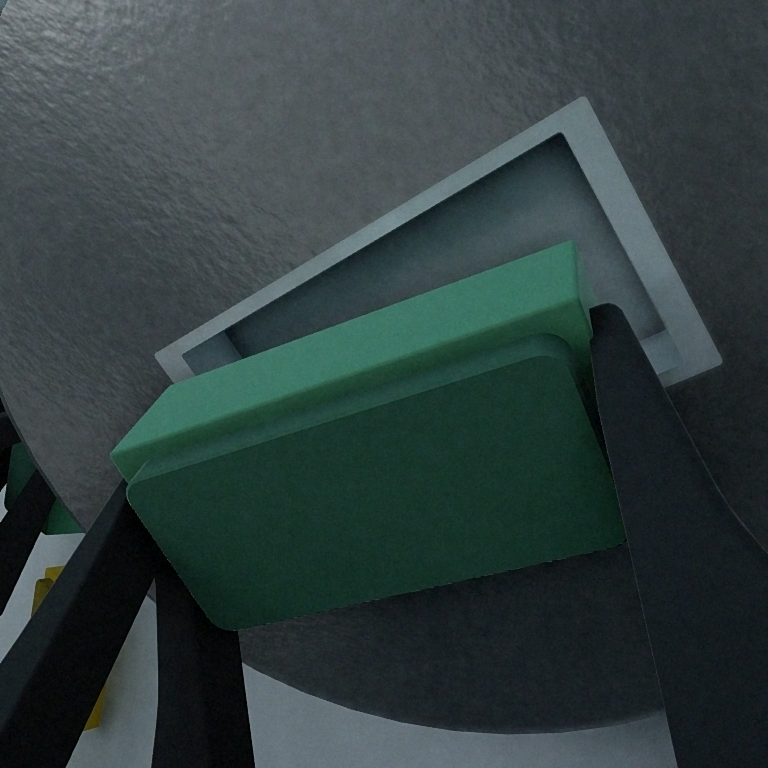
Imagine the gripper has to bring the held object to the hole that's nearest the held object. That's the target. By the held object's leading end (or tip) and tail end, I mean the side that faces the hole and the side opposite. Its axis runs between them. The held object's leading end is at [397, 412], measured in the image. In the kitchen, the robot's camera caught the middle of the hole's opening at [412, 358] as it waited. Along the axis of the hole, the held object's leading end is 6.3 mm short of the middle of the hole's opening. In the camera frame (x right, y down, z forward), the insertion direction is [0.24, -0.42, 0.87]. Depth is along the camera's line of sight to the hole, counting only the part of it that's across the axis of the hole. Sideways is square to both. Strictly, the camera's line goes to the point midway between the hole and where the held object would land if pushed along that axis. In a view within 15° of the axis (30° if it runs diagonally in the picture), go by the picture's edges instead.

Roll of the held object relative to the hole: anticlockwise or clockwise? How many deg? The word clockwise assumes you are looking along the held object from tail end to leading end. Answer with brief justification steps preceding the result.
Across its leading end, its midline runs from [218, 468] to [613, 346]
Matched to the hole, that would run from [235, 491] to [599, 315]
So it's rolled about 9° clockwise
Answer: 9° clockwise

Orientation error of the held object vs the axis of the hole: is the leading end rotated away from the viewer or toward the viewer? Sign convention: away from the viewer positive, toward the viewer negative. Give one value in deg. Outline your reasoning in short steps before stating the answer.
If it were straight, the held object would be seen about 31° from end-on
It's seen about 32° from end-on
Its tail end leans 32 - 31 = 1° away from the viewer, so its leading end points toward the viewer
Answer: -1

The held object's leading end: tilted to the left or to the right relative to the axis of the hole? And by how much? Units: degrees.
4° left

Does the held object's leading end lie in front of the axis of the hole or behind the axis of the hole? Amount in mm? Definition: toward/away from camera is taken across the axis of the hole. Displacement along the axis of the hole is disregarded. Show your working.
Leading end at [397, 412], hole at [412, 358]
Gap along the axis ≈ 6.3 mm
Pushed straight in, it lands at [406, 394]
Its miss has a component of 34.4 px away from the viewer
Scale that way ≈ 5.86 px/mm
Offset = 34.4 / 5.86 = 5.9 mm
Answer: 5.9 mm behind
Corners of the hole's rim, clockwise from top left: [180, 355], [561, 130], [685, 362], [303, 525]
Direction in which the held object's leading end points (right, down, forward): [0.18, -0.47, 0.86]
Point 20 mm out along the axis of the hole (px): [379, 420]
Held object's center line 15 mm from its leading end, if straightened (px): [371, 465]
